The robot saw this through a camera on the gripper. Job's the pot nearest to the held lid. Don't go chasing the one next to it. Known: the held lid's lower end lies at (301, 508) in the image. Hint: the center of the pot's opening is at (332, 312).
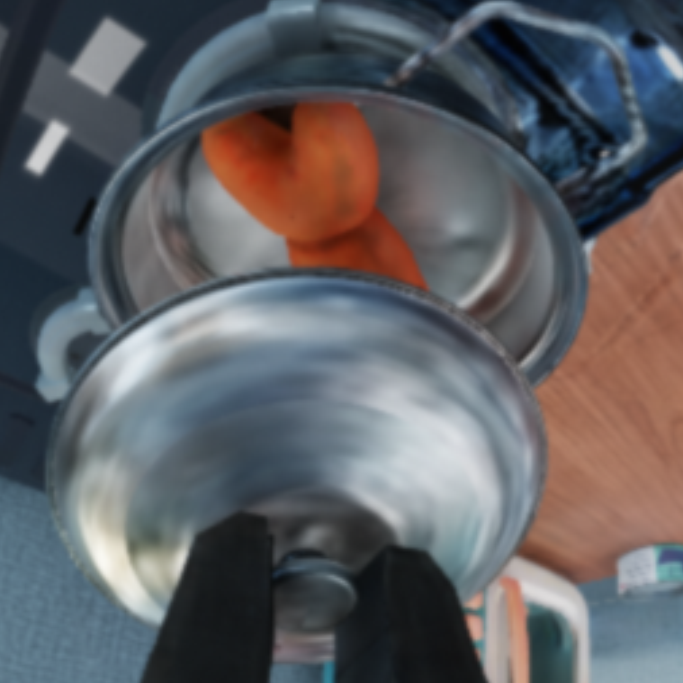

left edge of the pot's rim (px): (100, 291)
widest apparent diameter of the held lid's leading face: 495 px
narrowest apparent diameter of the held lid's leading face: 387 px
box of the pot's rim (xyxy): [95, 93, 578, 436]
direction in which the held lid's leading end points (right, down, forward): [-0.05, -0.60, 0.80]
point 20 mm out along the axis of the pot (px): (323, 395)
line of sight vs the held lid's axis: 42°
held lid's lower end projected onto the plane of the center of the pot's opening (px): (320, 353)
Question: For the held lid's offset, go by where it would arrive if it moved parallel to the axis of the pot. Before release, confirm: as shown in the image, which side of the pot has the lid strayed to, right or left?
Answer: Left
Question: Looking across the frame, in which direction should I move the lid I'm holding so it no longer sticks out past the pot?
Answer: To the right.
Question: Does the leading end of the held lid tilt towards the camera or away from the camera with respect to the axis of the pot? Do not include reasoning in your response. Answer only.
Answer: away
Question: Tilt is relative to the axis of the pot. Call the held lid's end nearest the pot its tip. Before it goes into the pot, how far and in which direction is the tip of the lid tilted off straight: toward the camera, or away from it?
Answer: 25° away from the camera
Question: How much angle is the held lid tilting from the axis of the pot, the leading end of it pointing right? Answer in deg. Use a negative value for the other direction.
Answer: -8
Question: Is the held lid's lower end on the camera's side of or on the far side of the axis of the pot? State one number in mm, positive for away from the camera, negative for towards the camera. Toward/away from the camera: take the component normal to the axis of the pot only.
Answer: 13.7
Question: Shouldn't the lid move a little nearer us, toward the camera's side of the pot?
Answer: Yes
